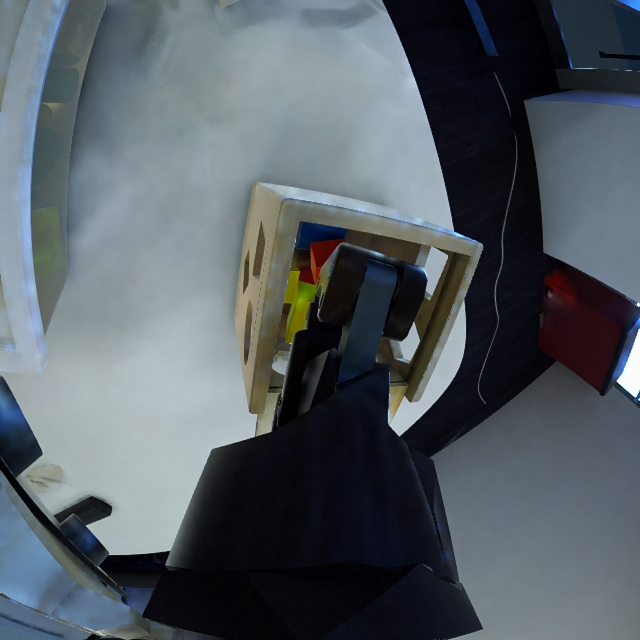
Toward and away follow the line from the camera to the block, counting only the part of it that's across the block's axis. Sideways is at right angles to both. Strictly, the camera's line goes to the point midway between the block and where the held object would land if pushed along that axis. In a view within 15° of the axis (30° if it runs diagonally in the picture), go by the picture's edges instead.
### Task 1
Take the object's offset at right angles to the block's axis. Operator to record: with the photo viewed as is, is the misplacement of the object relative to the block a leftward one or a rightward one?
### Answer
Rightward
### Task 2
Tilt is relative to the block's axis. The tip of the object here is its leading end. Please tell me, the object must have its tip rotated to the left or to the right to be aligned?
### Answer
To the left.
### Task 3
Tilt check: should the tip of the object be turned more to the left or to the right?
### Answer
left
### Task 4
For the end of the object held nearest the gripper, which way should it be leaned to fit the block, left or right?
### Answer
right
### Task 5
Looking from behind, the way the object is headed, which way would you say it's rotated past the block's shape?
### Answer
Clockwise.
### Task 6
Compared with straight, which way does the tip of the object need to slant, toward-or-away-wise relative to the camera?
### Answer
Toward the camera
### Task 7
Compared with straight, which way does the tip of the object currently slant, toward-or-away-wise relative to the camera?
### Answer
Away from the camera
